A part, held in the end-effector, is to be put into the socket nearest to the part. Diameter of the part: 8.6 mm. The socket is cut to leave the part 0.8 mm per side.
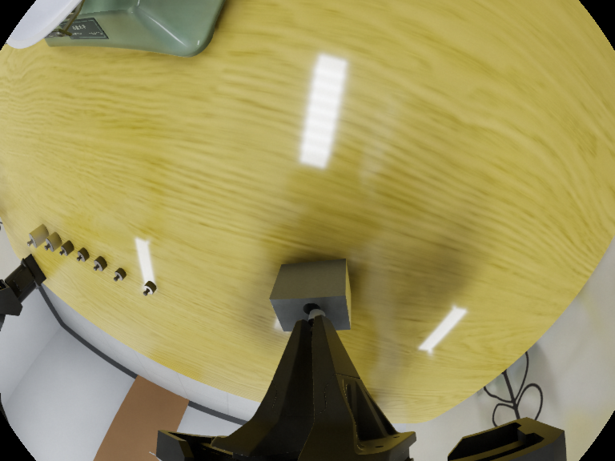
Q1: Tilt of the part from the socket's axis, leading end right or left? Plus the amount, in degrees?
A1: Right, 3°
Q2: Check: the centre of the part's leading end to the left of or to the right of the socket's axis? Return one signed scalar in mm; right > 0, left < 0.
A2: +3.4
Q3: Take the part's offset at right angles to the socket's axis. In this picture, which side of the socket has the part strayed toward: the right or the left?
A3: It has strayed toward the right.
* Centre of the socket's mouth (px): (312, 309)
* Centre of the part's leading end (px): (317, 313)
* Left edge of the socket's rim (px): (302, 308)
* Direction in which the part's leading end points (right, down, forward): [0.18, -0.50, 0.85]
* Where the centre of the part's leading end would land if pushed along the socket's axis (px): (318, 311)
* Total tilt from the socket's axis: 3°
